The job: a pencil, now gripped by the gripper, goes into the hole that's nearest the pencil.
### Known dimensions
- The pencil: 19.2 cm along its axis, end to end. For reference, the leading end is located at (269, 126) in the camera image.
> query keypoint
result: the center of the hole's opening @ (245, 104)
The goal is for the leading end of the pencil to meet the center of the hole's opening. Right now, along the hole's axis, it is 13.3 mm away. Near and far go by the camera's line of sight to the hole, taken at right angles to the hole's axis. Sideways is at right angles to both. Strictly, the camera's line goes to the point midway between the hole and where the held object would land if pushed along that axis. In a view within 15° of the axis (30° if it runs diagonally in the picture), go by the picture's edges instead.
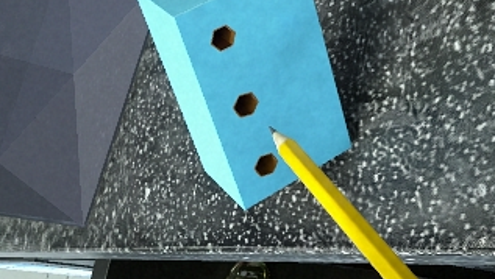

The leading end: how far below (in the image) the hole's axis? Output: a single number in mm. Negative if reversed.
1

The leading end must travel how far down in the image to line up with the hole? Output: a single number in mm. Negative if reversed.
-1

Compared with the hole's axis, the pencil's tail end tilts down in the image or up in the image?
Down

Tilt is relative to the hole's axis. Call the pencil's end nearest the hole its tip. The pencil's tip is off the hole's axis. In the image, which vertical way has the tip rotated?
Up

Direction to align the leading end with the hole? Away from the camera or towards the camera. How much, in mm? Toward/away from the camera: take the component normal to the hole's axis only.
Towards, 4 mm

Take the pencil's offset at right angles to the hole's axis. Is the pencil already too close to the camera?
No
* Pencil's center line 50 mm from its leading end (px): (338, 207)
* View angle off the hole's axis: 36.1°
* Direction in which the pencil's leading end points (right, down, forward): [-0.52, -0.44, 0.73]
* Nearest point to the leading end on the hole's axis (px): (264, 119)
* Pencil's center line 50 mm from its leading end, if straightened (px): (351, 193)
